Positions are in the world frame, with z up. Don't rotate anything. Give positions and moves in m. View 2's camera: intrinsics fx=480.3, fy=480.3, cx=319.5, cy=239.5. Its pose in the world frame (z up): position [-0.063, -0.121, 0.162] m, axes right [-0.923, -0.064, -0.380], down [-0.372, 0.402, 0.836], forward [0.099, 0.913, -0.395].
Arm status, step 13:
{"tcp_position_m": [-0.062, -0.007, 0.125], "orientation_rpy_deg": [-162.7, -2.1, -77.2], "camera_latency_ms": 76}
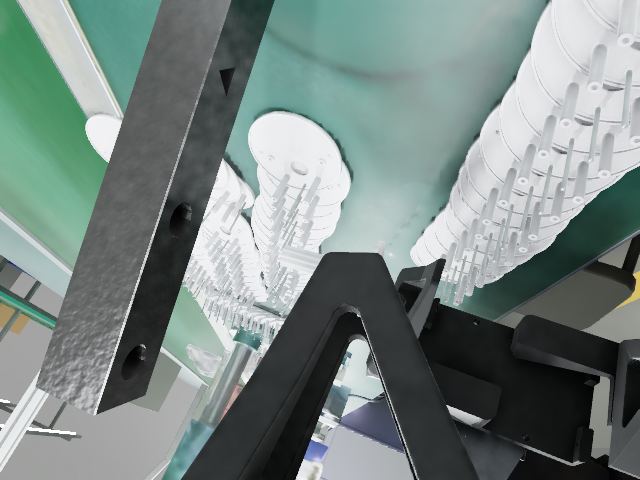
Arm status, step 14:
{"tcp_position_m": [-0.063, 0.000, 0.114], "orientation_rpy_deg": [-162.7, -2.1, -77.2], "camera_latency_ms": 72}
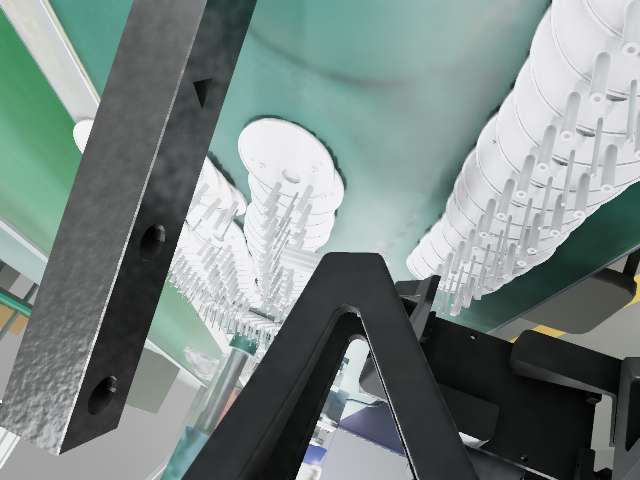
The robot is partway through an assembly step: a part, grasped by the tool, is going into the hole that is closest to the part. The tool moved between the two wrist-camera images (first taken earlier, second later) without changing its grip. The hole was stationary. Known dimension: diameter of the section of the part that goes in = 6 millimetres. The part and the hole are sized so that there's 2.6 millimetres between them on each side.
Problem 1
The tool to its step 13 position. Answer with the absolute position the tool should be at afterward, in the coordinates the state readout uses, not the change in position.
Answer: [-0.062, -0.007, 0.125]
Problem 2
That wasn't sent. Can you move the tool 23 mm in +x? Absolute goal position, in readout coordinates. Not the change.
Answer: [-0.040, 0.000, 0.114]
